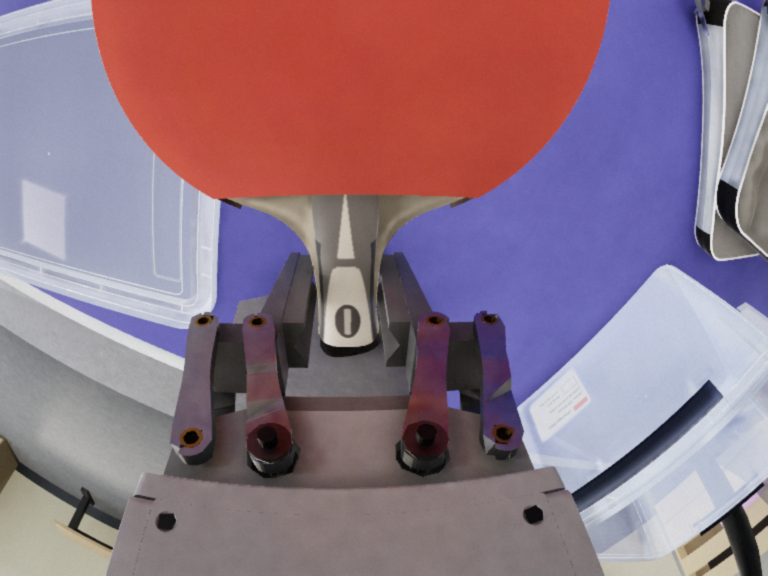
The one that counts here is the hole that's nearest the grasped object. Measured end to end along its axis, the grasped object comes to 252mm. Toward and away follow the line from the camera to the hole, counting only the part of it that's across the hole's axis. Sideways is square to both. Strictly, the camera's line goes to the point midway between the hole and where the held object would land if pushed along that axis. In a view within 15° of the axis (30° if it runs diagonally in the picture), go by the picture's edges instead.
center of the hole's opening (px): (351, 336)
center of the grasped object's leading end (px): (348, 329)
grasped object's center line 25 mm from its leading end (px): (347, 304)
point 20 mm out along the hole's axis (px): (341, 314)
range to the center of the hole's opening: 21.7 cm
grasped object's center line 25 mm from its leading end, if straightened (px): (335, 300)
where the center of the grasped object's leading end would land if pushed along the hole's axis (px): (351, 336)
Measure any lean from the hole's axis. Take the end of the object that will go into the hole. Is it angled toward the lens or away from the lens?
Away from the lens
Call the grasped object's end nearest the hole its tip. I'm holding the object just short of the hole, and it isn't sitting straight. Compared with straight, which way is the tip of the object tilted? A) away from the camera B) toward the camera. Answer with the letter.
A
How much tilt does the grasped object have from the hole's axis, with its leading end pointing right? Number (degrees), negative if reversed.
-12
